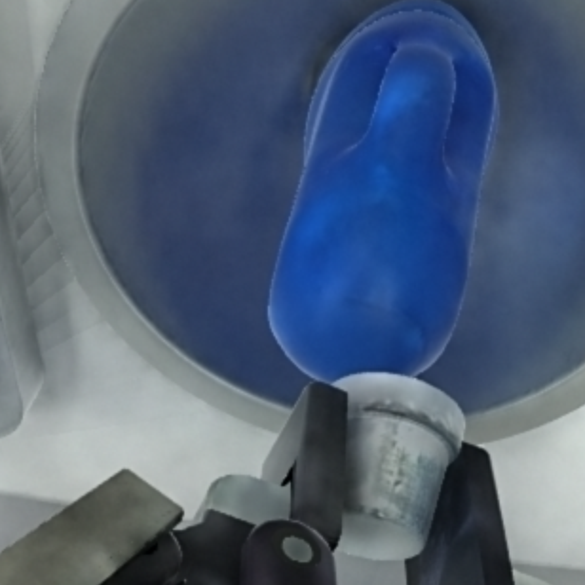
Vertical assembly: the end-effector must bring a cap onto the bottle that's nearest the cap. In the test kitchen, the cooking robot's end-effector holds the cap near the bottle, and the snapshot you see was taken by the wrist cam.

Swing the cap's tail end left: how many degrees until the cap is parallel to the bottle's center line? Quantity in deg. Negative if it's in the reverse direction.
-3

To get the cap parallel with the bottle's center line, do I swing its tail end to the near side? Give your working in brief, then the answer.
If it were straight, the cap would be seen about 43° from end-on
It's seen about 59° from end-on
Its tail end leans 59 - 43 = 16° to the far side, so its leading end points to the near side
Final answer: Yes

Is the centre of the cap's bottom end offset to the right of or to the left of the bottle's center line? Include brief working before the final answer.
Leading end at x=393, y=412, bottle at x=360, y=338
Gap along the axis ≈ 19.9 mm
Pushed straight on, it lands at x=402, y=341
Its miss has a component of 42.3 px right
Scale that way ≈ 5.23 px/mm
Offset = 42.3 / 5.23 = 8.1 mm
Final answer: Right

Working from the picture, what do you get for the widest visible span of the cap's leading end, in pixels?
144

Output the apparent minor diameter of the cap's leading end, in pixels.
74

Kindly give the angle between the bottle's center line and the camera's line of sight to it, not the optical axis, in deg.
39

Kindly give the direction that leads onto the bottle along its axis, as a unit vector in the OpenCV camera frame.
[0.11, -0.67, 0.74]

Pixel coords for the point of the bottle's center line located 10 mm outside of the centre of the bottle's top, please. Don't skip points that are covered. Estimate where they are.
x=354, y=372

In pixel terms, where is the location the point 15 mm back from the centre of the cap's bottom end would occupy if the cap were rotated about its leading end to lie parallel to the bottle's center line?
x=385, y=474
